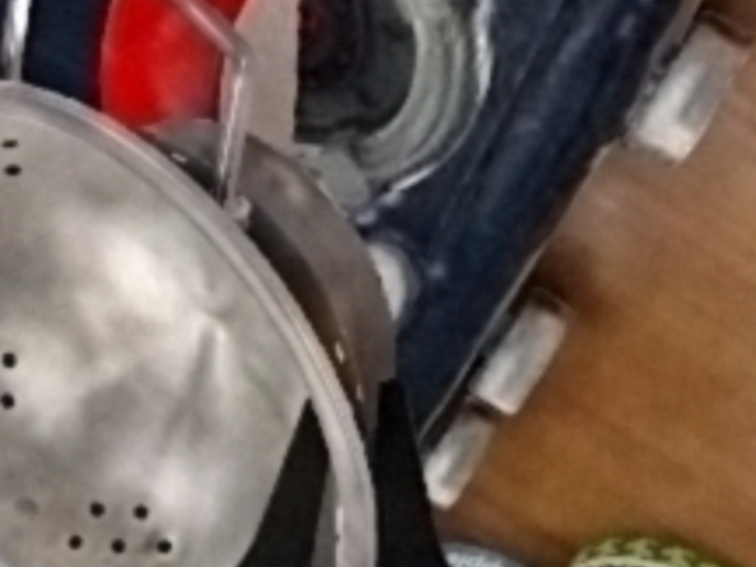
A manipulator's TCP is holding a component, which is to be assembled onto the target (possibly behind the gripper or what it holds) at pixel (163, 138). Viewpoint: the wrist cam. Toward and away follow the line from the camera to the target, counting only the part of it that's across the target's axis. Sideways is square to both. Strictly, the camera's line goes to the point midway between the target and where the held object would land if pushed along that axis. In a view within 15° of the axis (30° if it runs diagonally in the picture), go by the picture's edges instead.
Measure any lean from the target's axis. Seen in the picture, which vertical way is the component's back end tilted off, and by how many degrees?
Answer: Up, 8.2°
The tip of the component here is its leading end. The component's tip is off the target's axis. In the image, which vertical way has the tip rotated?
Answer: Down
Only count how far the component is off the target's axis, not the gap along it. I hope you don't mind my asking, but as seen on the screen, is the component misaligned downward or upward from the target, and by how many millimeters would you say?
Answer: Downward, 27 mm
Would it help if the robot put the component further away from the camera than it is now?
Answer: Yes
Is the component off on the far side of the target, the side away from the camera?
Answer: No
